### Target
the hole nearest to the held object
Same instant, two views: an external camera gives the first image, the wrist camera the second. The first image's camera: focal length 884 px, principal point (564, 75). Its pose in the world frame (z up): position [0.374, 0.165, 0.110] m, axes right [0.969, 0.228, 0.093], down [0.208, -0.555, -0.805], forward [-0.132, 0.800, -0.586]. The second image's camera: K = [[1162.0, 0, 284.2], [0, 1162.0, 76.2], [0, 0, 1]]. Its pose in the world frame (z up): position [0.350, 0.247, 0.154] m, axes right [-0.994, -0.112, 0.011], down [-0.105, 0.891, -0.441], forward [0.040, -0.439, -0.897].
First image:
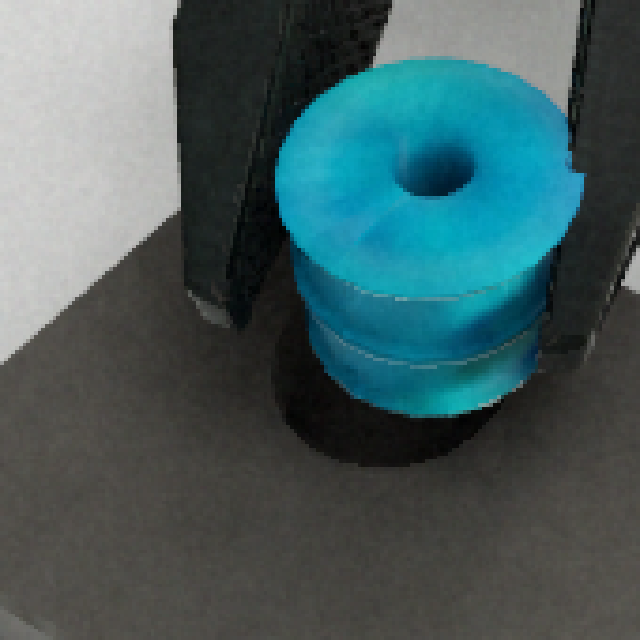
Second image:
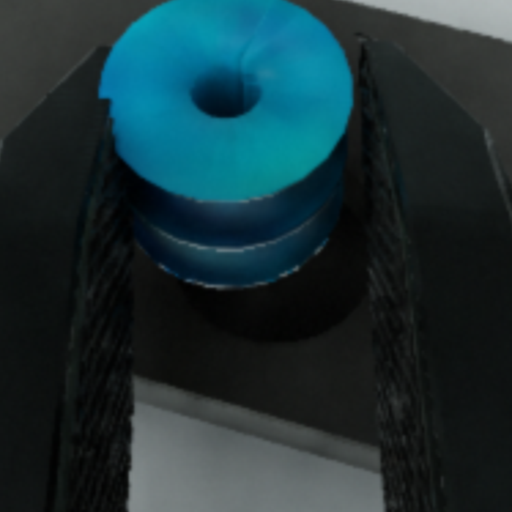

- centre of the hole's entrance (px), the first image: (396, 354)
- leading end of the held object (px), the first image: (437, 292)
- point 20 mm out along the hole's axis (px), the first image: (391, 190)
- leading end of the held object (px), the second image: (232, 185)
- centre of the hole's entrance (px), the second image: (275, 238)
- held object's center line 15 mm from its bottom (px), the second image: (226, 96)
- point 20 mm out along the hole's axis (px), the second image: (276, 163)
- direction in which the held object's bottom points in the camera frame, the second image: [0.00, 0.57, 0.82]
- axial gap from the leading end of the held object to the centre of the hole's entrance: 11 mm
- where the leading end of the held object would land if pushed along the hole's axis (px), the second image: (235, 224)
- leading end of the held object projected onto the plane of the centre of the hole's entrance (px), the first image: (436, 375)
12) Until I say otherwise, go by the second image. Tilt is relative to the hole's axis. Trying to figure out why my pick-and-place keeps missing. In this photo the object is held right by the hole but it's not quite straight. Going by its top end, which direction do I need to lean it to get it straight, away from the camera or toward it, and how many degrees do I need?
Toward the camera, 8°
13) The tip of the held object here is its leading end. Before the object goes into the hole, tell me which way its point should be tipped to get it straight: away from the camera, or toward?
Away
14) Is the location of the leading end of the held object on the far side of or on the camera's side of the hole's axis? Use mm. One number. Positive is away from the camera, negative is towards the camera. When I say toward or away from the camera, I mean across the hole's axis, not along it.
2
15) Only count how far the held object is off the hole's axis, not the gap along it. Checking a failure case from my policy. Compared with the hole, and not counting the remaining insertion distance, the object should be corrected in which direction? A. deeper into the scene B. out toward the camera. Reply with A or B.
B
